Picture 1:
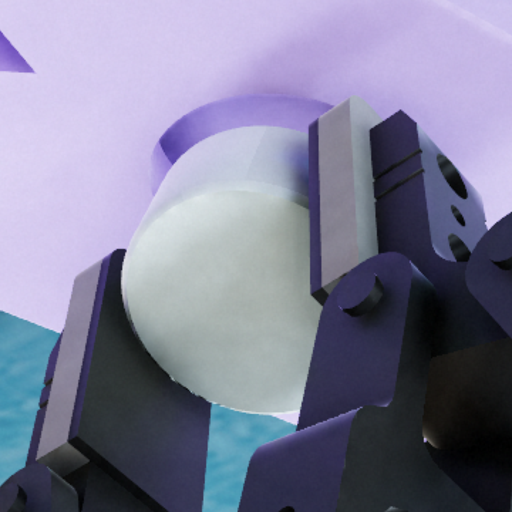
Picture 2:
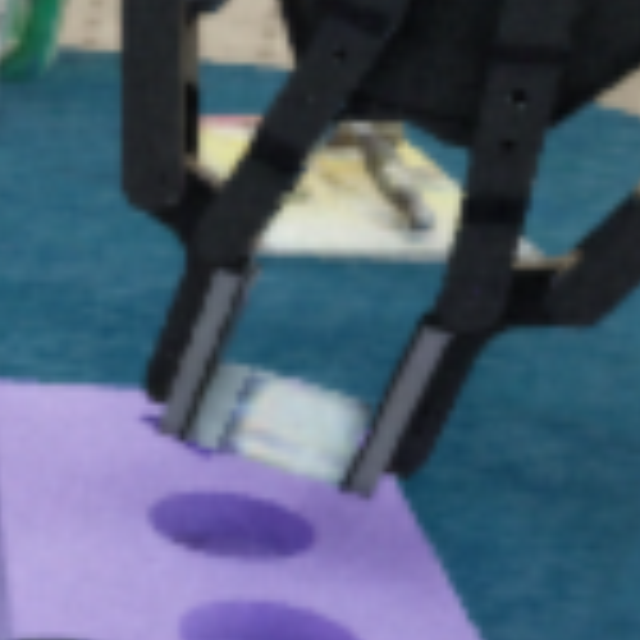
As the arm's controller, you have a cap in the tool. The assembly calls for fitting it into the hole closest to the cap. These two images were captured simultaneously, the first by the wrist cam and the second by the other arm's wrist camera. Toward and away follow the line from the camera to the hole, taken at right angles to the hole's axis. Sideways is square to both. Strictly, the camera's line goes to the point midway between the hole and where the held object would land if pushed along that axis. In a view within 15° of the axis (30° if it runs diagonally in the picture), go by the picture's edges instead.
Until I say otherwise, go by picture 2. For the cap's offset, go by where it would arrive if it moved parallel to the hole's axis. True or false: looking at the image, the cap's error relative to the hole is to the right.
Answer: True
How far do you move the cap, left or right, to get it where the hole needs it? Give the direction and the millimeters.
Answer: 3.2 mm left
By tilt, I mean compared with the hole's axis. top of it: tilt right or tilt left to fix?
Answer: left
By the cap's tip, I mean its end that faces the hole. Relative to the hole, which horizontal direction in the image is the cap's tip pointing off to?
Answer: Left
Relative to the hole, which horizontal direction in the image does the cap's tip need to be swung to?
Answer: Right
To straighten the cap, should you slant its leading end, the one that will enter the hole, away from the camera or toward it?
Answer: away
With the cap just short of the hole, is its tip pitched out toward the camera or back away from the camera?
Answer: Out toward the camera
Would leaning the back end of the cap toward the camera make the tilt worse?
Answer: No
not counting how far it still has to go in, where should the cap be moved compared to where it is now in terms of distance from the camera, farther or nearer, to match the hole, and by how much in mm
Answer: nearer, 2.7 mm
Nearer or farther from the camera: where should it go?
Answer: nearer
